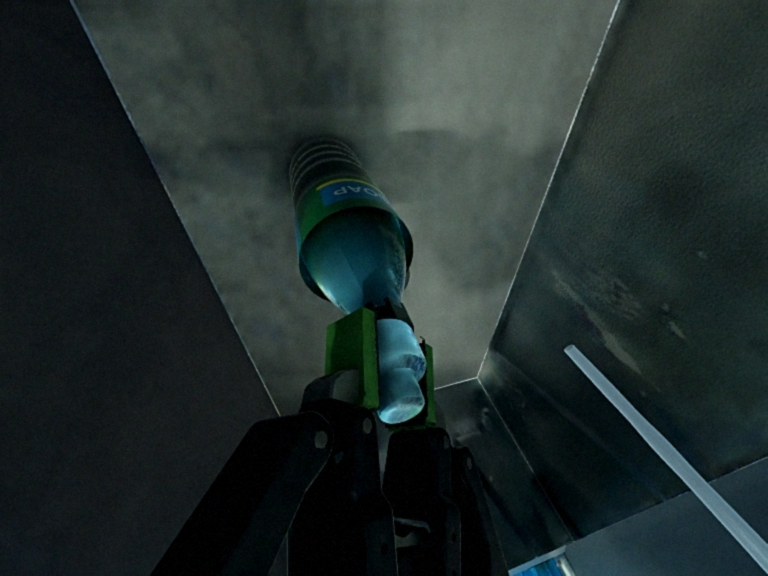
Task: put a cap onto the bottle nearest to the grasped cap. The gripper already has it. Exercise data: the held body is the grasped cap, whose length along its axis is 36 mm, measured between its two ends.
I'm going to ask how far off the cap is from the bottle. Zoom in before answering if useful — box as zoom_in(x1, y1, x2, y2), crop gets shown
zoom_in(310, 280, 470, 440)
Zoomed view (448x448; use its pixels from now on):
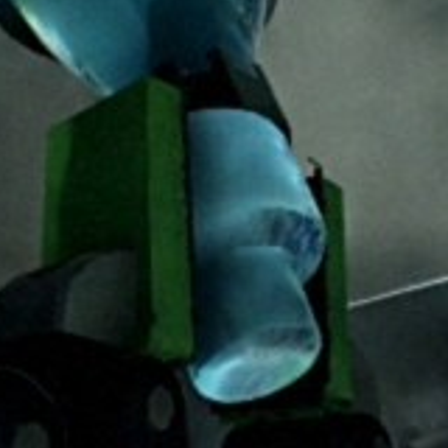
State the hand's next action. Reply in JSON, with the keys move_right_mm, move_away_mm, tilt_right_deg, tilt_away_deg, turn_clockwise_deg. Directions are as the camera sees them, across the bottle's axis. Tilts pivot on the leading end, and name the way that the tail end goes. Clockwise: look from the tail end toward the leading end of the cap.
{"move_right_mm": 5.3, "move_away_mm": 6.7, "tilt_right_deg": -1, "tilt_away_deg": 0, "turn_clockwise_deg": 0}
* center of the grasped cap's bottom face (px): [192, 176]
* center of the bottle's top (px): [221, 168]
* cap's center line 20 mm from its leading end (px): [227, 274]
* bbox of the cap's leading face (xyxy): [92, 104, 285, 240]
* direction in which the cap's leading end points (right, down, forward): [-0.29, -0.62, 0.73]
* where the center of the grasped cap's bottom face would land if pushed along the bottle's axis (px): [185, 157]
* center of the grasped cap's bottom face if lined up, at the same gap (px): [228, 187]
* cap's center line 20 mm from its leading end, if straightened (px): [226, 275]
